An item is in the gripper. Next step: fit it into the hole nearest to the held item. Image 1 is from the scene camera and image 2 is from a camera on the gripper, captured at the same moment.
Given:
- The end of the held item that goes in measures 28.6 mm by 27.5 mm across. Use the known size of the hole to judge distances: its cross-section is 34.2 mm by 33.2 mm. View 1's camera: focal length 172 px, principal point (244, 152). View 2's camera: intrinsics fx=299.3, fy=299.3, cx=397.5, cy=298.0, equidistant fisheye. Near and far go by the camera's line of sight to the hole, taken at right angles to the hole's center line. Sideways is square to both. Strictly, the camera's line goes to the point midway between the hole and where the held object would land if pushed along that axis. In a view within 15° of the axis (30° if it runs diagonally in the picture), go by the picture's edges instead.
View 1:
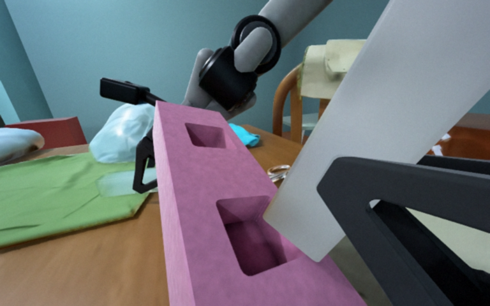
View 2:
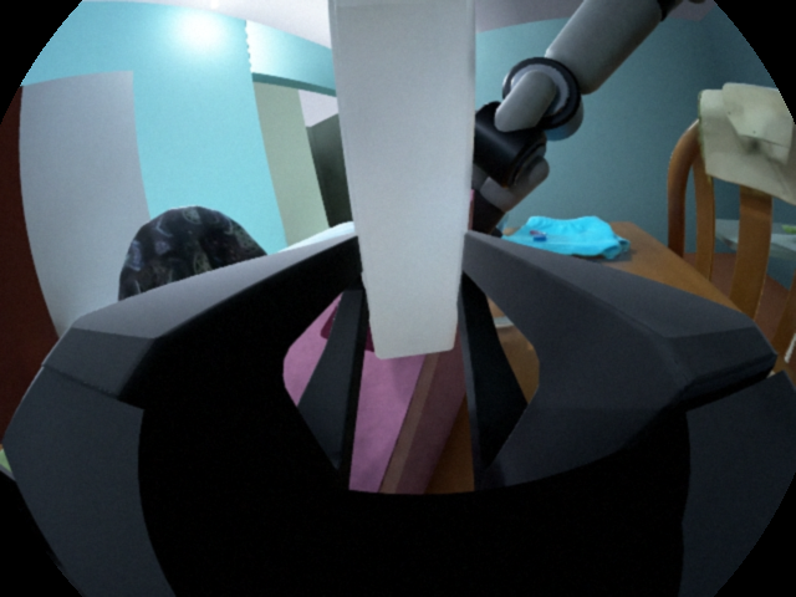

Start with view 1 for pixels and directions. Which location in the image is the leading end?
(297, 222)
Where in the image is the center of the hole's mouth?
(260, 225)
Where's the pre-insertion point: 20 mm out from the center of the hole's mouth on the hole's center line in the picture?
(280, 194)
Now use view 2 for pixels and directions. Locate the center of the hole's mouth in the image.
(370, 315)
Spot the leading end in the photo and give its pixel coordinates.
(409, 326)
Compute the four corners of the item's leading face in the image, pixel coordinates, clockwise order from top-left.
(369, 306), (436, 296), (455, 350), (376, 362)
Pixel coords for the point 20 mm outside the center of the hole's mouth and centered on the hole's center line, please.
(363, 277)
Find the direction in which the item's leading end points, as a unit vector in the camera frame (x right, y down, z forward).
[0.05, 0.74, 0.67]
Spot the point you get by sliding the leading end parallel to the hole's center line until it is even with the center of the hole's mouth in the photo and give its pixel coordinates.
(409, 332)
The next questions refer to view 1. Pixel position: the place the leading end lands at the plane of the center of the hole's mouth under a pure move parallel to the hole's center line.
(294, 227)
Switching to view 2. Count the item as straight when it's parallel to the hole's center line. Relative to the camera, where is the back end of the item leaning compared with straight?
Away from the camera
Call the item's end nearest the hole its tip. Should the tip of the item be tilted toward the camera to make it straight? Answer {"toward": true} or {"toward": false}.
{"toward": false}
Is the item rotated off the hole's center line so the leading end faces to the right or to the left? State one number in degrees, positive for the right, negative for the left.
-1
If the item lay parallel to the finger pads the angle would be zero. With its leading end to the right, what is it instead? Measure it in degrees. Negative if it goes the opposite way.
1
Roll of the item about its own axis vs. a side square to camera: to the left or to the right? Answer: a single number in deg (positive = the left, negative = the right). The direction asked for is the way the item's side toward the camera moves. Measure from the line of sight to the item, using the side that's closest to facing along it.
-8
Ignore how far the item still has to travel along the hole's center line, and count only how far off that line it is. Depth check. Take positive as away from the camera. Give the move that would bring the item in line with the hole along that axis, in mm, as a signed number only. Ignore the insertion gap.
+12
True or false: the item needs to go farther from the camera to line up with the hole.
True
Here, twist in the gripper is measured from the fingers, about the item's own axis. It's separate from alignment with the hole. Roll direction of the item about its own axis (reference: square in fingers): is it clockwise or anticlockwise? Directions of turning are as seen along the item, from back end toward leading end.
Anticlockwise
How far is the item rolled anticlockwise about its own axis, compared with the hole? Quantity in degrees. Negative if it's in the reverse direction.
27
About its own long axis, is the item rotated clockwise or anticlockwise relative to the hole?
Anticlockwise
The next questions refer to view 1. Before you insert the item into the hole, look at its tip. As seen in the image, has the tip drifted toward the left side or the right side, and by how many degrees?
The right side, 2 degrees
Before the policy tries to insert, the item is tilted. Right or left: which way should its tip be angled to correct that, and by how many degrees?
Left, 2 degrees
